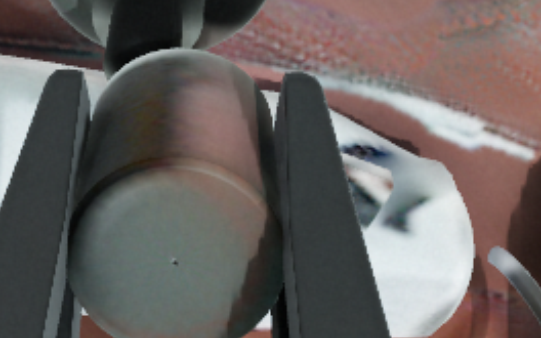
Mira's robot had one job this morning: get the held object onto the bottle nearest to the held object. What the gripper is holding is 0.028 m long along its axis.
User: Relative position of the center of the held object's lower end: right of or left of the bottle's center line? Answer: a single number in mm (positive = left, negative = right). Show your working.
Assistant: Leading end at [182, 130], bottle at [141, 66]
Gap along the axis ≈ 5.5 mm
Pushed straight on, it lands at [183, 104]
Its miss has a component of 45.3 px right
Scale that way ≈ 8.54 px/mm
Offset = 45.3 / 8.54 = 5.3 mm
Final answer: -5.3

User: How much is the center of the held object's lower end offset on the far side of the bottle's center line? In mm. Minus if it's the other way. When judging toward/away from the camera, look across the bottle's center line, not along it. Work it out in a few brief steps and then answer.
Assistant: Leading end at [182, 130], bottle at [141, 66]
Gap along the axis ≈ 5.5 mm
Pushed straight on, it lands at [183, 104]
Its miss has a component of 34.0 px away from the camera
Scale that way ≈ 7.26 px/mm
Offset = 34.0 / 7.26 = 4.7 mm
Final answer: 4.7

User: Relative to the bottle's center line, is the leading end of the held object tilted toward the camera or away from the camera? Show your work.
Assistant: Leading end at [182, 130]
20 mm back along its center line: [177, 218]
If it were straight, that would be at [175, 244]
The difference has a component of 24.9 px toward the camera
At about 8.06 px/mm, that's 24.9 / 8.06 = 3.1 mm
Its back end leans asin(3.1 / 20) = 9° that way, so its leading end points away from the camera
Final answer: away
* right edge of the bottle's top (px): [181, 70]
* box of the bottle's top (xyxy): [103, 33, 180, 99]
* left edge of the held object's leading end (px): [91, 122]
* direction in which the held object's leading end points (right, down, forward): [0.07, -0.29, 0.95]
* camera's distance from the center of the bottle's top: 14.6 cm
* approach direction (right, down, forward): [0.08, -0.44, 0.90]
